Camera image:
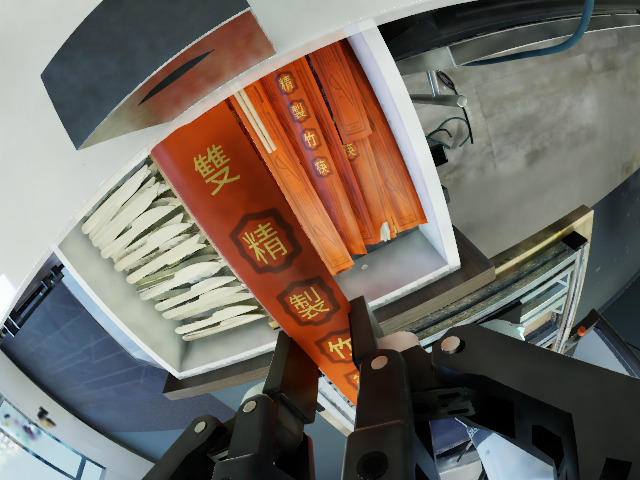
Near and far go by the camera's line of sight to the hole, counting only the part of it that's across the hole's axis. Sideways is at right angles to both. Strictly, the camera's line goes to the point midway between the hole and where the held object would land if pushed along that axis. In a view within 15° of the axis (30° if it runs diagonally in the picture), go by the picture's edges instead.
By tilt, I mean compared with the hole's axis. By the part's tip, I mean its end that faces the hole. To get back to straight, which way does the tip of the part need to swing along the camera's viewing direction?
Toward the camera
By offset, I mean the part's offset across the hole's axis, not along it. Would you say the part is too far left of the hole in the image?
Yes
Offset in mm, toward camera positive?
3.3 mm
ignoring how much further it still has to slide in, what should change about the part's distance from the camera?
make it farther
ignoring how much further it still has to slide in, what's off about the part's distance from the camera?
it's too close
